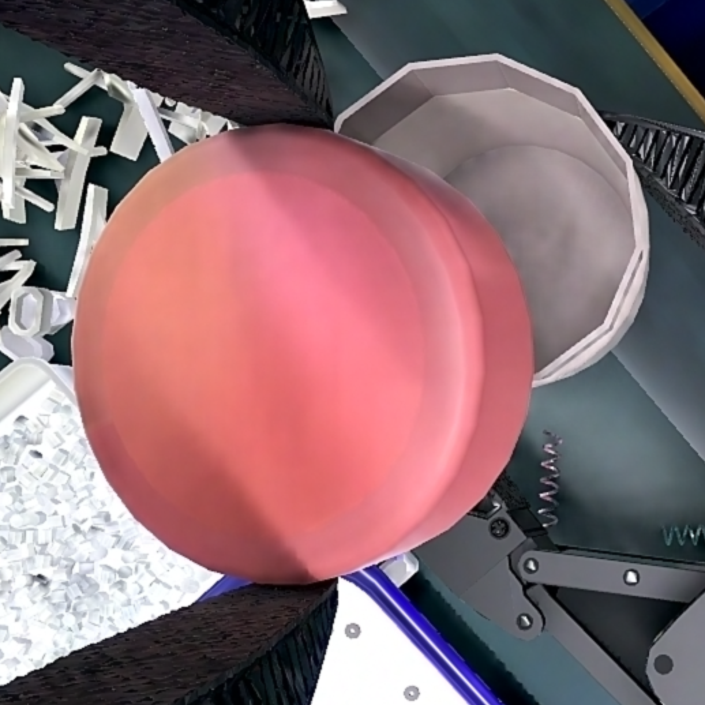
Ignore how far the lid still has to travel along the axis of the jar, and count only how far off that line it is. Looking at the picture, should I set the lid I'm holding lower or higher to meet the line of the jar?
higher
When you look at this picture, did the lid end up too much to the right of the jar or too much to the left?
left
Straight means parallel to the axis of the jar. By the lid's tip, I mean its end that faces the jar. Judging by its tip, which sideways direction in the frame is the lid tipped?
Right
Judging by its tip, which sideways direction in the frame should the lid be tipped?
Left
